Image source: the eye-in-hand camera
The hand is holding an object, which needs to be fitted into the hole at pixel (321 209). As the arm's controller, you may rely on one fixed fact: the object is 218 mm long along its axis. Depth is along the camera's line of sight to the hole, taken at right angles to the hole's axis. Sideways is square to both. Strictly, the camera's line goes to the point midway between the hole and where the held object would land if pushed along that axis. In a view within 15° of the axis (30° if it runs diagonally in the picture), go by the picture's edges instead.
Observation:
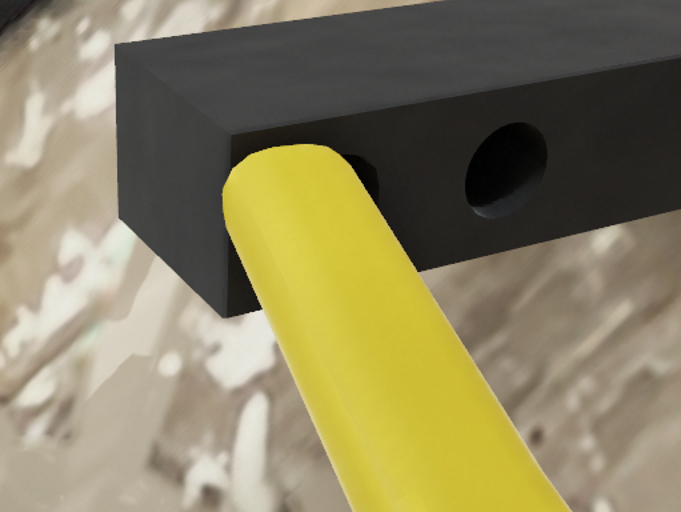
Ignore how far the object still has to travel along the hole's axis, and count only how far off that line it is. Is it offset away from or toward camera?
Toward
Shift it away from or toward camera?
Away
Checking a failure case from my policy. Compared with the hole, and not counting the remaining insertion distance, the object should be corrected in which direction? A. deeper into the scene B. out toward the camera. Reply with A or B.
A
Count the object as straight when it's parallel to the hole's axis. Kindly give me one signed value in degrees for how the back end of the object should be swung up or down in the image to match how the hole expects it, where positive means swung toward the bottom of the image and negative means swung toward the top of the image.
-17°
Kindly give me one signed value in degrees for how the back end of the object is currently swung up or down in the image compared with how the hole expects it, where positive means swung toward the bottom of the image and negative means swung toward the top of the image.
+17°
